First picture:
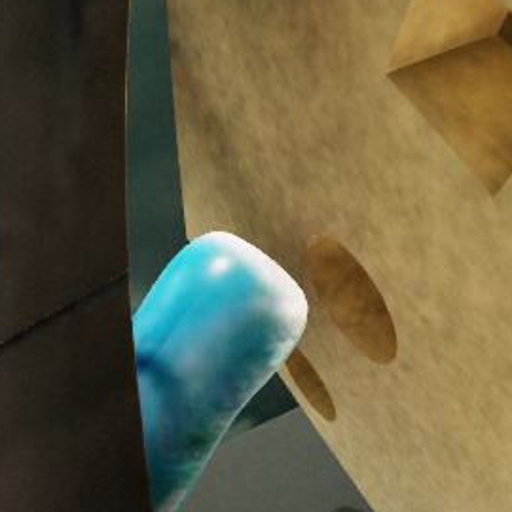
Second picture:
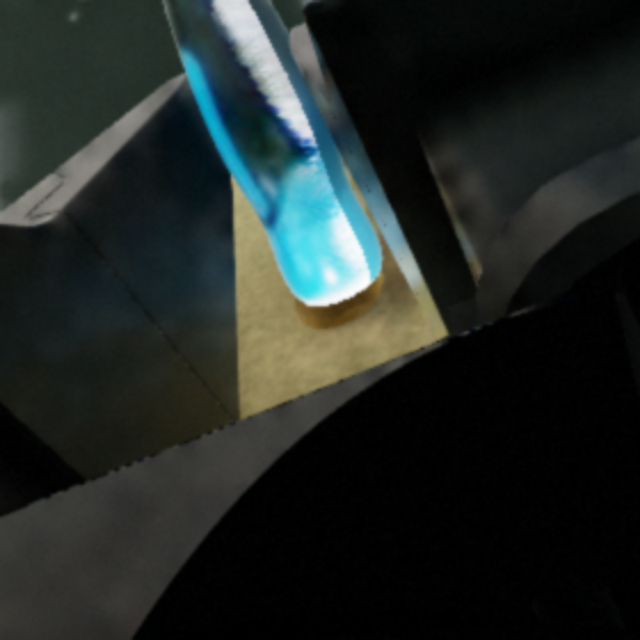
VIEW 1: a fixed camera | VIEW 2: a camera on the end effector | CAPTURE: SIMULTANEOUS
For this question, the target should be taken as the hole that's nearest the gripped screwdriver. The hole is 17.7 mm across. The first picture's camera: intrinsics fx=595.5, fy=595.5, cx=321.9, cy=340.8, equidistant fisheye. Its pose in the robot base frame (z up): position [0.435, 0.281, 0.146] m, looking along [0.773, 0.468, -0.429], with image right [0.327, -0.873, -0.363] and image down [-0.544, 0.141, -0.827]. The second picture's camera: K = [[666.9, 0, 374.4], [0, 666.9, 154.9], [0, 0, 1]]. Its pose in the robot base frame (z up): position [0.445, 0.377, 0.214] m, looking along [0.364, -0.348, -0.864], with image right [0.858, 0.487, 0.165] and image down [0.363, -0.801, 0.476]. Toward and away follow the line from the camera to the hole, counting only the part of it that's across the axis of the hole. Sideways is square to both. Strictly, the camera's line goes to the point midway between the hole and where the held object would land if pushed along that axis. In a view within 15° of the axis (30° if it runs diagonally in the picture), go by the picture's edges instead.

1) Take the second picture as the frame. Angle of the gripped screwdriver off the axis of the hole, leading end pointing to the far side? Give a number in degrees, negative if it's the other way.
-22
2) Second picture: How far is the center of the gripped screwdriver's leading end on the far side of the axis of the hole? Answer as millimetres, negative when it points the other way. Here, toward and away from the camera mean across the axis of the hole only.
-9
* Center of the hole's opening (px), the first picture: (349, 301)
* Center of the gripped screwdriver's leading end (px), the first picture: (266, 262)
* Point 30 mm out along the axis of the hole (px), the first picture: (128, 437)
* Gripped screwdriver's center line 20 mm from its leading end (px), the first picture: (158, 400)
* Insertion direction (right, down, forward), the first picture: [0.81, -0.51, 0.30]
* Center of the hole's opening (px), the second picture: (338, 291)
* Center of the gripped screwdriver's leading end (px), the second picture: (345, 290)
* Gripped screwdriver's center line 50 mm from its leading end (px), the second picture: (221, 13)
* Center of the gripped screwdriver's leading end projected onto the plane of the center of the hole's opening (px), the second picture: (359, 315)
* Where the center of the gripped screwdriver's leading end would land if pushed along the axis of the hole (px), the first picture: (312, 237)
